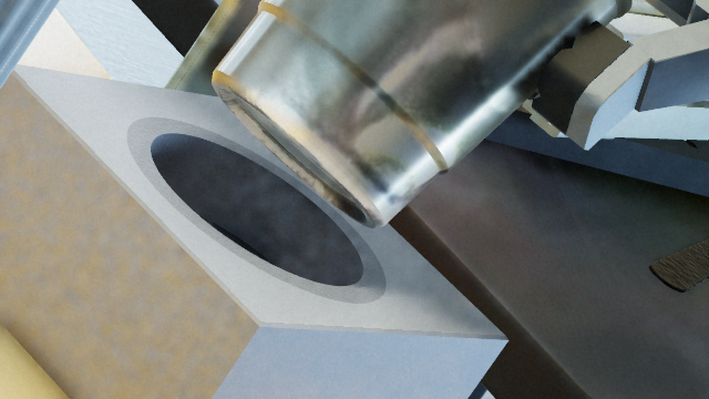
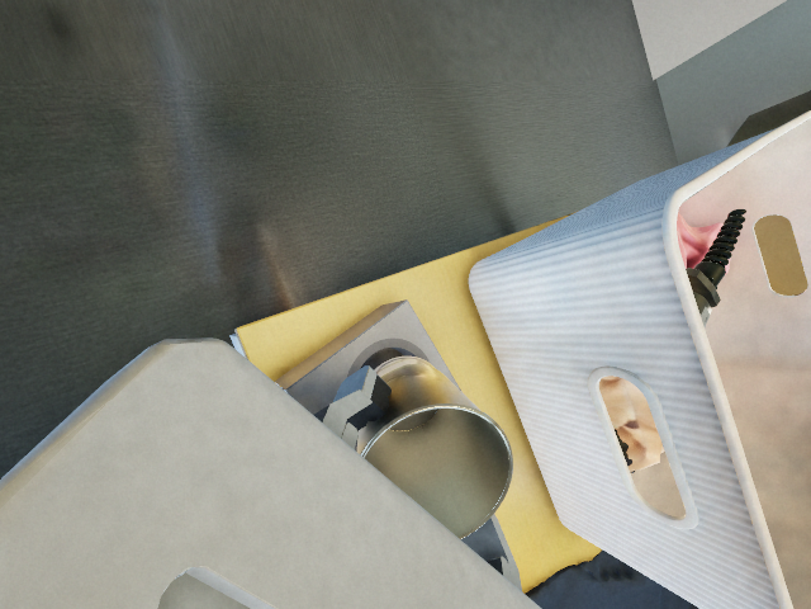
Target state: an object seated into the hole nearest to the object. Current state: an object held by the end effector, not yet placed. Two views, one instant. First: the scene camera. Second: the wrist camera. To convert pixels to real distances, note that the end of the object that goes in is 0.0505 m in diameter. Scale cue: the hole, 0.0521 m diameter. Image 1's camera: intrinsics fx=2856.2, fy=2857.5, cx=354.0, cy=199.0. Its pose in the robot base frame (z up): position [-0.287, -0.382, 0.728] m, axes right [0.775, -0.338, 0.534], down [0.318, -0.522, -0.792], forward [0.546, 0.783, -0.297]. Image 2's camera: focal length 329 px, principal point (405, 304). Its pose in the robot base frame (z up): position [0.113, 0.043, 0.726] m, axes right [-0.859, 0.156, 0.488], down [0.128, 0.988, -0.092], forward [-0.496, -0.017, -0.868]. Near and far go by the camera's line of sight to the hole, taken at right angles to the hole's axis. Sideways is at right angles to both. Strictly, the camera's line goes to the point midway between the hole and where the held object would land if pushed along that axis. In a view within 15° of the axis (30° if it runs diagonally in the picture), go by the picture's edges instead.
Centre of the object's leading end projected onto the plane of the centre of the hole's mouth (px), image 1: (258, 207)
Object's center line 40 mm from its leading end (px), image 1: (419, 15)
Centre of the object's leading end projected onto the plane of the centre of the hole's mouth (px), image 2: (393, 390)
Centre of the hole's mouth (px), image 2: (393, 389)
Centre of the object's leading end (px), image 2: (403, 393)
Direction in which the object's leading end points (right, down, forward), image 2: [-0.18, -0.21, 0.96]

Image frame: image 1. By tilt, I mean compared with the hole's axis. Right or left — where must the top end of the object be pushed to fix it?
It must be pushed to the left.

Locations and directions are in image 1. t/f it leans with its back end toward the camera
false

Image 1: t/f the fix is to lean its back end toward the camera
true
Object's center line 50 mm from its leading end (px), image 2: (423, 446)
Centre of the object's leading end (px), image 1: (292, 155)
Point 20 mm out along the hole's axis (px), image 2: (409, 393)
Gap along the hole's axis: 14 mm
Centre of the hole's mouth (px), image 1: (258, 208)

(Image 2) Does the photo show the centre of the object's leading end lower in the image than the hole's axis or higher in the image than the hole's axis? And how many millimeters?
Lower, 1 mm

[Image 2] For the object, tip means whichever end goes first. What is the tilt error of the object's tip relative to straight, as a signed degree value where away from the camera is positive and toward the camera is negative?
+11°

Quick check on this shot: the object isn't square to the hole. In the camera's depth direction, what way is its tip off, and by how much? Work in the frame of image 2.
Away from the camera, 11°
